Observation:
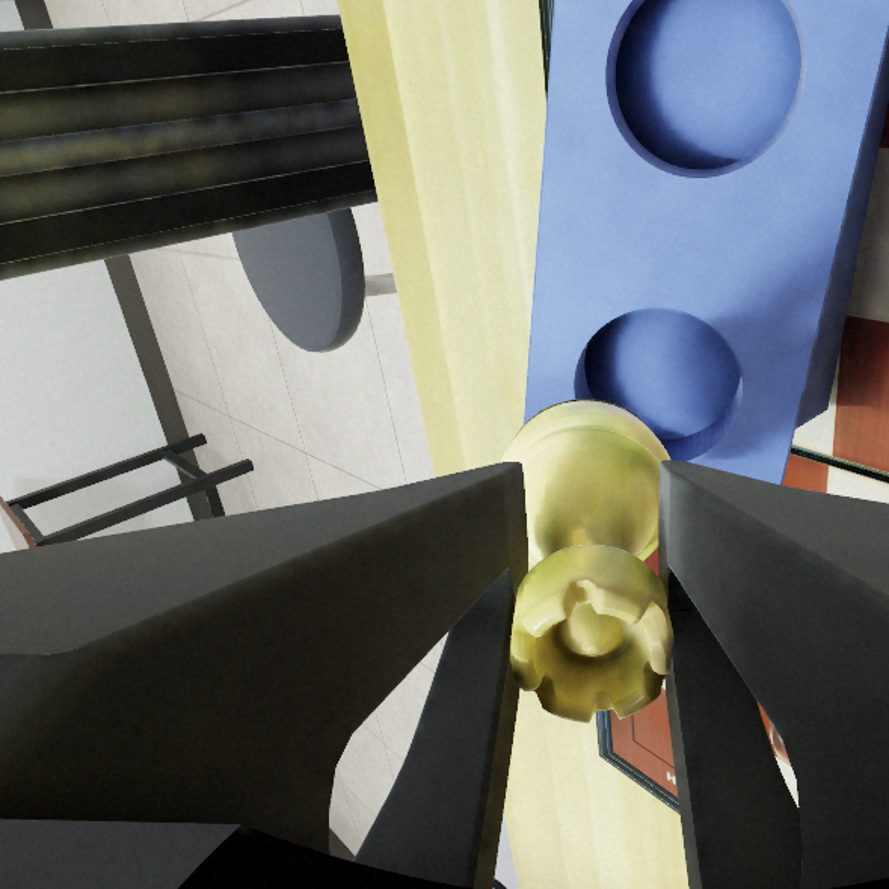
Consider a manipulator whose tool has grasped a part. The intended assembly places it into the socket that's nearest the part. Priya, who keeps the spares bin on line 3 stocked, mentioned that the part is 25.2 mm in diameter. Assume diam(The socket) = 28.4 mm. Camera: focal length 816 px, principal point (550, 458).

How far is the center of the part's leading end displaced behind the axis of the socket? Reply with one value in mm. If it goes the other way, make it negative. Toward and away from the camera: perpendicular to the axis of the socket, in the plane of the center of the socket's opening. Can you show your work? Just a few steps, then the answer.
Leading end at (584, 472), socket at (656, 390)
Gap along the axis ≈ 25.9 mm
Pushed straight in, it lands at (608, 407)
Its miss has a component of 30.2 px away from the viewer
Scale that way ≈ 5.43 px/mm
Offset = 30.2 / 5.43 = 5.6 mm
So: 5.6

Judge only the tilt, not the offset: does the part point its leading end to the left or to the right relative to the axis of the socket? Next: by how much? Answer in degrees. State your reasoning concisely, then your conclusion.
Leading end at (584, 472)
30 mm back along its center line: (590, 592)
If it were straight, that would be at (542, 589)
The difference has a component of 46.2 px to the right
At about 8.88 px/mm, that's 46.2 / 8.88 = 5.2 mm
Its back end leans asin(5.2 / 30) = 10° that way, so its leading end points to the left
So: 10° left

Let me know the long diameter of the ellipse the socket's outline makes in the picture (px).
168

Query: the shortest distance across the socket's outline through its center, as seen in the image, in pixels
156

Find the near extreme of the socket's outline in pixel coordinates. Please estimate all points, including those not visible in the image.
(681, 311)

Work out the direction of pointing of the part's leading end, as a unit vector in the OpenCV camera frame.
[0.02, -0.43, 0.90]

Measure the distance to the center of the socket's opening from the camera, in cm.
14.0 cm

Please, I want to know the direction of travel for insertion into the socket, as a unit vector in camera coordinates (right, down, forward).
[0.19, -0.42, 0.88]

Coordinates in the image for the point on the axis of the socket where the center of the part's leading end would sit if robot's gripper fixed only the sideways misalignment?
(641, 453)
